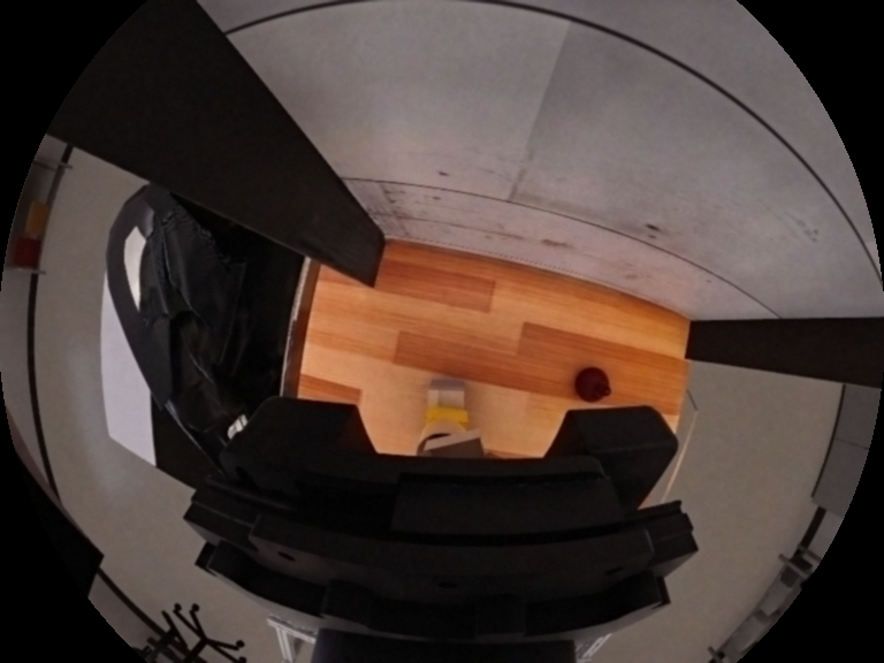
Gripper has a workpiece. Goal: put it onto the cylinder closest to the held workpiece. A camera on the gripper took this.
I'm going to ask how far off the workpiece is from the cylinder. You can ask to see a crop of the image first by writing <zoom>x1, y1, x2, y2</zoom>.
<zoom>390, 390, 530, 530</zoom>
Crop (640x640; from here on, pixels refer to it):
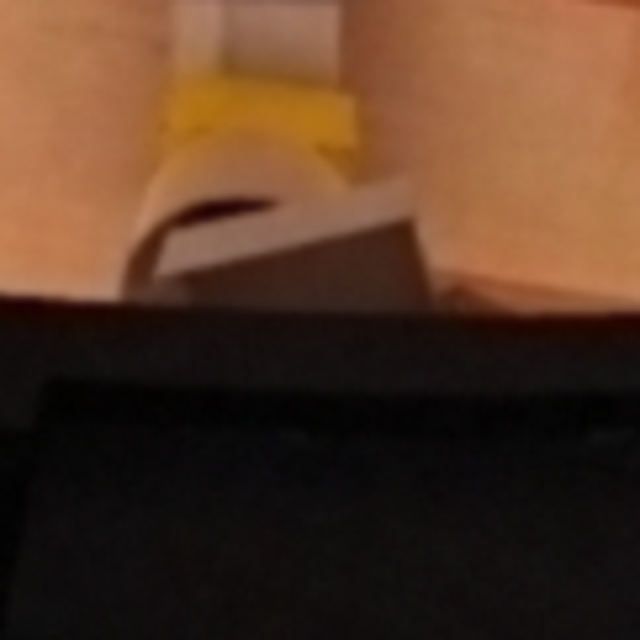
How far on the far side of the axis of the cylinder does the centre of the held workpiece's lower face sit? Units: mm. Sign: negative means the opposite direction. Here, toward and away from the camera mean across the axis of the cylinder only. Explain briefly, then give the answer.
Leading end at [316, 309], cylinder at [239, 307]
Gap along the axis ≈ 3.2 mm
Pushed straight on, it lands at [316, 299]
Its miss has a component of 12.6 px closer to the camera
Scale that way ≈ 7.19 px/mm
Offset = 12.6 / 7.19 = 1.8 mm
Final answer: -1.8
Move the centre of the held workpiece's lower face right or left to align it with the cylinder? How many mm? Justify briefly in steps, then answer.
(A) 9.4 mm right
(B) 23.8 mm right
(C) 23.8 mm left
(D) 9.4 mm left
Leading end at [316, 309], cylinder at [239, 307]
Gap along the axis ≈ 3.2 mm
Pushed straight on, it lands at [316, 299]
Its miss has a component of 76.4 px right
Scale that way ≈ 8.1 px/mm
Offset = 76.4 / 8.1 = 9.4 mm
Final answer: D
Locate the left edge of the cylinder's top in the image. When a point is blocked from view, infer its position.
[116, 299]
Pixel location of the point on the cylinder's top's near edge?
[244, 194]
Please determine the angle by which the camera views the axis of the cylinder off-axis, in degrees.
25°
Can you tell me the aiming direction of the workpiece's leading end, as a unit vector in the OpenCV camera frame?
[0.06, -0.01, 1.00]
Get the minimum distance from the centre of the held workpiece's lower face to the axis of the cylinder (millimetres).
9.6 mm
